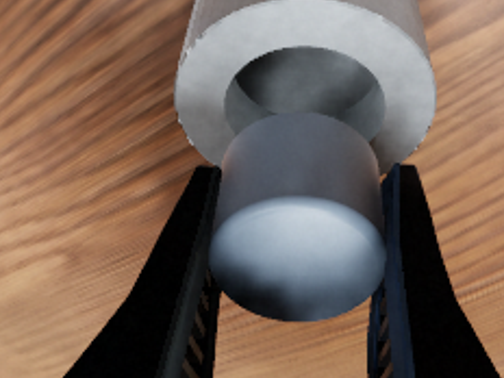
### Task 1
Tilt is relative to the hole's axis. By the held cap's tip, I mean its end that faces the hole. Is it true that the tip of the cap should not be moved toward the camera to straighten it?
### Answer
No
